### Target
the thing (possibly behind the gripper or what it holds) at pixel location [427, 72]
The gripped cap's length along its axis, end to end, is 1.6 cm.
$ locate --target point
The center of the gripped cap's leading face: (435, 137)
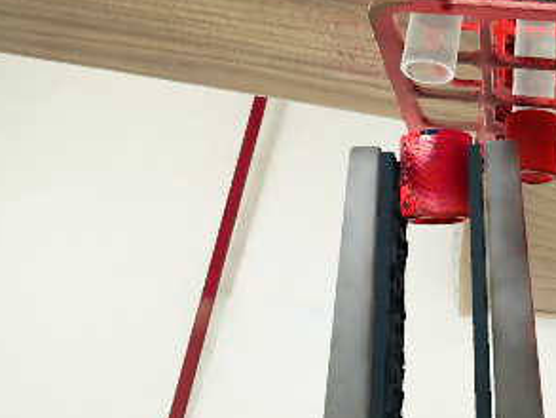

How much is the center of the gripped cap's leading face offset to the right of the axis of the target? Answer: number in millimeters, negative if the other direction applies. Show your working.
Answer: Leading end at (435, 137), target at (427, 72)
Gap along the axis ≈ 13.9 mm
Pushed straight on, it lands at (445, 75)
Its miss has a component of 18.0 px right
Scale that way ≈ 4.84 px/mm
Offset = 18.0 / 4.84 = 3.7 mm
Final answer: 3.7
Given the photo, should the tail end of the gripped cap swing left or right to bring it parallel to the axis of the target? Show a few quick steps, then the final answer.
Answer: Leading end at (435, 137)
10 mm back along its center line: (437, 187)
If it were straight, that would be at (428, 186)
The difference has a component of 8.8 px right
At about 5.19 px/mm, that's 8.8 / 5.19 = 1.7 mm
Its tail end leans asin(1.7 / 10) = 10° that way, so its leading end points left
Final answer: left
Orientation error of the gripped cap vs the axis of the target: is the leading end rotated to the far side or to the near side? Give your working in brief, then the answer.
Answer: Leading end at (435, 137)
10 mm back along its center line: (437, 187)
If it were straight, that would be at (428, 186)
The difference has a component of 1.5 px to the far side
At about 1.46 px/mm, that's 1.5 / 1.46 = 1.0 mm
Its tail end leans asin(1.0 / 10) = 6° that way, so its leading end points to the near side
Final answer: near side
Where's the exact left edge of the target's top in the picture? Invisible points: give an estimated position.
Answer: (400, 68)
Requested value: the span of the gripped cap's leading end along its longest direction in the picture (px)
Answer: 73 px
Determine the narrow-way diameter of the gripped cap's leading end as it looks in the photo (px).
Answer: 18 px
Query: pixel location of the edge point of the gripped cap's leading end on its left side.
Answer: (399, 138)
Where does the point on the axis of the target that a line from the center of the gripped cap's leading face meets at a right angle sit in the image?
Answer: (417, 134)
